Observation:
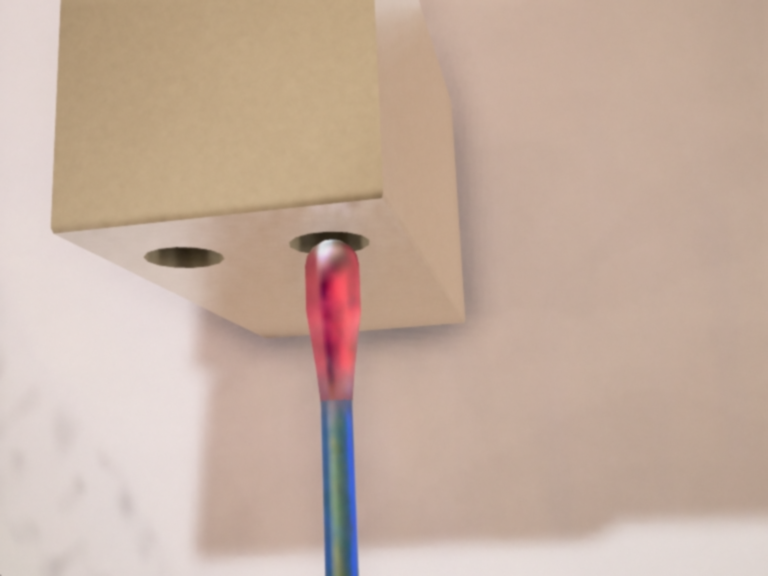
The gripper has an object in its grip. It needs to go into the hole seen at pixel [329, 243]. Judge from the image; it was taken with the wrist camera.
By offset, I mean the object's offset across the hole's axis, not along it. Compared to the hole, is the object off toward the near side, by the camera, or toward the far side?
Toward the near side, 8.4 mm.
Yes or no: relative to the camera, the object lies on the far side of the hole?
No
